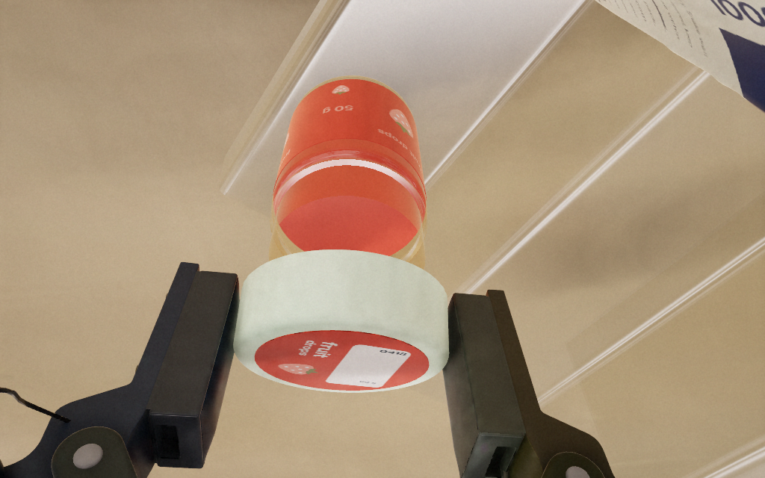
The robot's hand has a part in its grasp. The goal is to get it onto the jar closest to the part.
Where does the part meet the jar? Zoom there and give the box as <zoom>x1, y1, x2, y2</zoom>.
<zoom>150, 118, 510, 478</zoom>
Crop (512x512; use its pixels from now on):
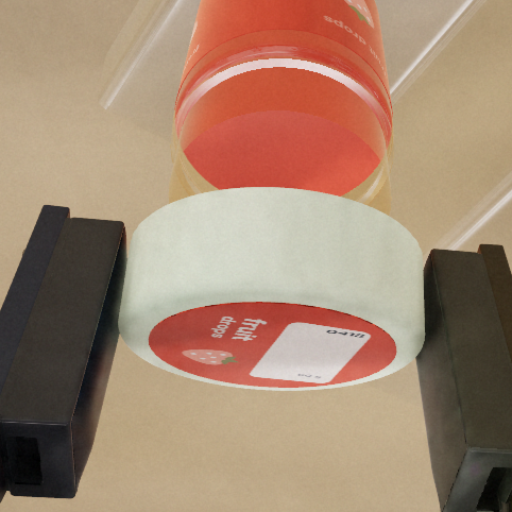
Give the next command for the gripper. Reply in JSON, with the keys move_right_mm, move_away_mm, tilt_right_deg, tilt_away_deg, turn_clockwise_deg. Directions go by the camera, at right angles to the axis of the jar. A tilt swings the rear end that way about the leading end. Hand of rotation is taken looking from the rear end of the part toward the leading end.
{"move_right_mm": -0.1, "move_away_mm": 2.4, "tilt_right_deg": 0, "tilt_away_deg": -20, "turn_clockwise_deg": 0}
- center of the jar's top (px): (280, 203)
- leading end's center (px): (277, 259)
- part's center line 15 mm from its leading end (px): (273, 334)
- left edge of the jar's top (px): (167, 196)
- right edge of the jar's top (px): (391, 210)
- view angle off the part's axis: 65 degrees
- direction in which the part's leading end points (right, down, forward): [0.02, -0.85, 0.53]
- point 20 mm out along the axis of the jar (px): (276, 270)
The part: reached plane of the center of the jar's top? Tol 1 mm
no
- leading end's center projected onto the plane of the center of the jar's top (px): (281, 195)
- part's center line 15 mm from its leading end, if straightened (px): (273, 319)
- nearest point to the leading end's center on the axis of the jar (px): (276, 268)
